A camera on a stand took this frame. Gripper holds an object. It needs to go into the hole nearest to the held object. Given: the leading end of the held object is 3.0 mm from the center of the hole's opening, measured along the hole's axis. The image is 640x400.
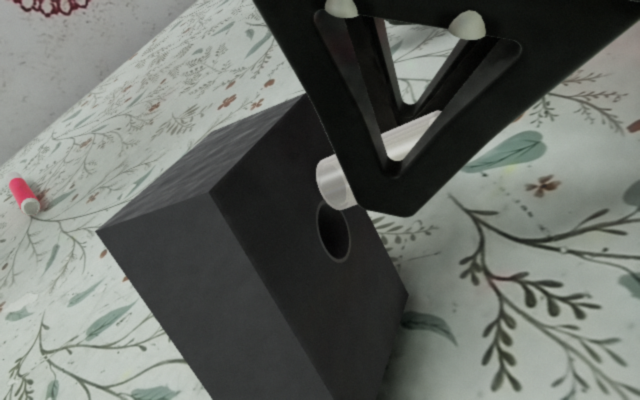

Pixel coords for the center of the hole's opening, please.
(334, 230)

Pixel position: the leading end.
(332, 184)

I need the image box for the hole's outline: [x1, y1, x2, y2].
[318, 202, 348, 259]

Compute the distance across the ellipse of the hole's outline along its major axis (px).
58 px

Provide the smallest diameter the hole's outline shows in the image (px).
28 px

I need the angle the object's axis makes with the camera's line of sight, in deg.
58 deg

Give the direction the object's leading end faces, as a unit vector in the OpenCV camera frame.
[-0.78, 0.30, 0.55]

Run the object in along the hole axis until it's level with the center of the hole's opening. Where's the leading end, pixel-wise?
(323, 187)

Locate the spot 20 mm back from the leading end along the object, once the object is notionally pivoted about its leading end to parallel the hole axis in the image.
(397, 164)

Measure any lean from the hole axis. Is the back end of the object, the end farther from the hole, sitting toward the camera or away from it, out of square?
Toward the camera

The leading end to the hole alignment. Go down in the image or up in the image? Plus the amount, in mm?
Down, 12.5 mm

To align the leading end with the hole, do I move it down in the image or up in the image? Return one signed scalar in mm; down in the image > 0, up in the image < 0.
12.5

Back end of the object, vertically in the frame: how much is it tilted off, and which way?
4°, up

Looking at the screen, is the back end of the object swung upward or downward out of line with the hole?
upward
